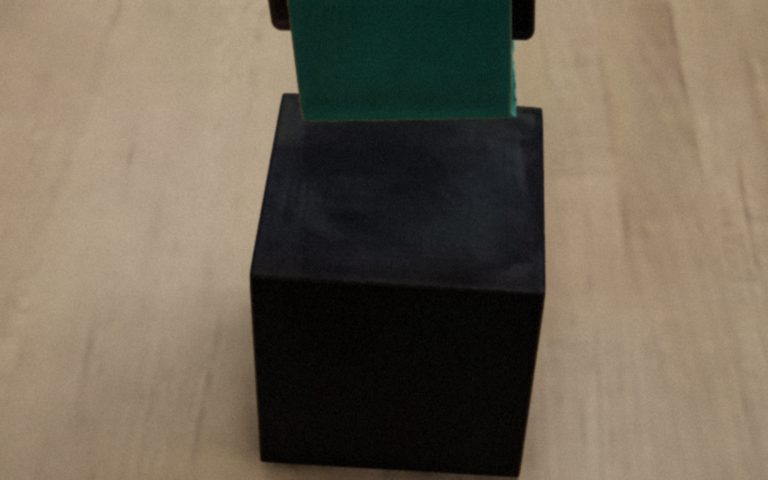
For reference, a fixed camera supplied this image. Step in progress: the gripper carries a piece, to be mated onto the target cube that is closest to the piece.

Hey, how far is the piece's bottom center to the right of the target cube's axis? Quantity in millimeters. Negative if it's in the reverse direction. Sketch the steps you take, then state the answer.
Bottom at (412, 57), target cube at (405, 185)
Gap along the axis ≈ 37.1 mm
Pushed straight on, it lands at (407, 184)
Its miss has a component of 2.1 px to the right
Scale that way ≈ 4.23 px/mm
Offset = 2.1 / 4.23 = 0.5 mm
=> 0.5
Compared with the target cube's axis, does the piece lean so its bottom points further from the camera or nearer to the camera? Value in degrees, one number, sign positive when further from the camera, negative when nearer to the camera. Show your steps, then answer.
If it were straight, the piece would be seen about 53° from end-on
It's seen about 53° from end-on
Its upper end leans 53 - 53 = 0°
=> 0
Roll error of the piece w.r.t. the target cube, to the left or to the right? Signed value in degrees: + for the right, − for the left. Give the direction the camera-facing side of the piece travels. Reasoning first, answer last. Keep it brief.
Across its bottom, its midline runs from (310, 59) to (516, 55)
Matched to the target cube, that would run from (310, 58) to (516, 56)
So it's rolled about 1° to the right
=> 1
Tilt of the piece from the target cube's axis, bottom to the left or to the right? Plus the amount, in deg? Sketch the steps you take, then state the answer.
Bottom at (412, 57)
10 mm back along its center line: (410, 20)
If it were straight, that would be at (414, 19)
The difference has a component of 3.8 px to the left
At about 4.65 px/mm, that's 3.8 / 4.65 = 0.8 mm
Its upper end leans asin(0.8 / 10) = 5° that way, so its bottom points to the right
=> right, 5 degrees
